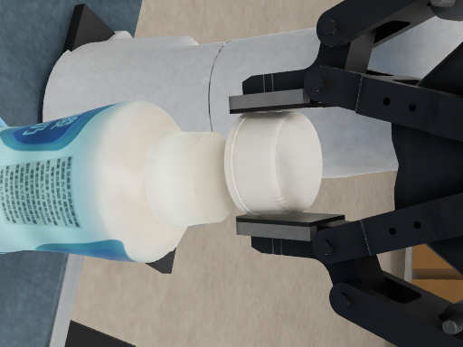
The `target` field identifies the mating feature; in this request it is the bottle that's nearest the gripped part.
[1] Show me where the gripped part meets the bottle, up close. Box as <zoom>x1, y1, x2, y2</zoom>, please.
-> <zoom>140, 60, 350, 270</zoom>
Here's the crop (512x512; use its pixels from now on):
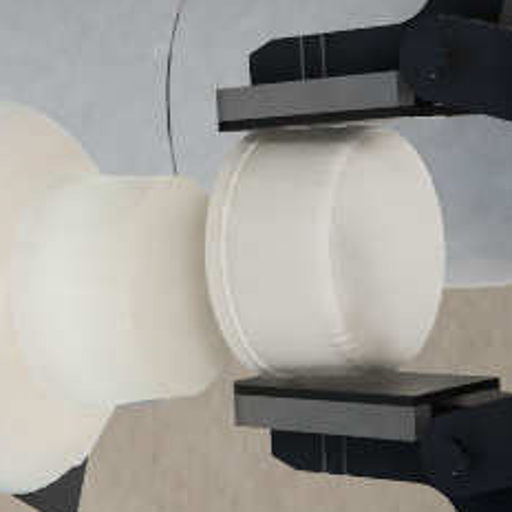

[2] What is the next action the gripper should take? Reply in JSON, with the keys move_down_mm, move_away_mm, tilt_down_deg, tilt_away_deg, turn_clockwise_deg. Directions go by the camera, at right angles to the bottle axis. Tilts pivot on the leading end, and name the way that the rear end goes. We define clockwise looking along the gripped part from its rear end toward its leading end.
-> {"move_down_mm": 4.1, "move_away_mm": -13.0, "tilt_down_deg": -2, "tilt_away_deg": 5, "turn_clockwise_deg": 0}

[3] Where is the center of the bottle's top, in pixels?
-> [184, 285]

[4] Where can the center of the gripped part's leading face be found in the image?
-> [274, 253]

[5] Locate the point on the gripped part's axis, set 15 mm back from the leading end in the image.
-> [356, 250]

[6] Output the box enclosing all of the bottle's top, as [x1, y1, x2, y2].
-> [126, 175, 236, 396]

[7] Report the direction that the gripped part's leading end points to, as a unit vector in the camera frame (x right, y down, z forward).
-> [-0.83, 0.02, 0.55]

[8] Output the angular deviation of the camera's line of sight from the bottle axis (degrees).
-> 61

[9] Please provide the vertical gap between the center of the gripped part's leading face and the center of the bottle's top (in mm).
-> 9.5

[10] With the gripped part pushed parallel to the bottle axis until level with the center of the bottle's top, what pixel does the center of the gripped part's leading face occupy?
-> [221, 257]

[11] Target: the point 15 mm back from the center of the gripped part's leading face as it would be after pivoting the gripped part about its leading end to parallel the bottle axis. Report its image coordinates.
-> [360, 248]

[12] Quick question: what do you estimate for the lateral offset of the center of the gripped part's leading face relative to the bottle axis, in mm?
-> 13.6
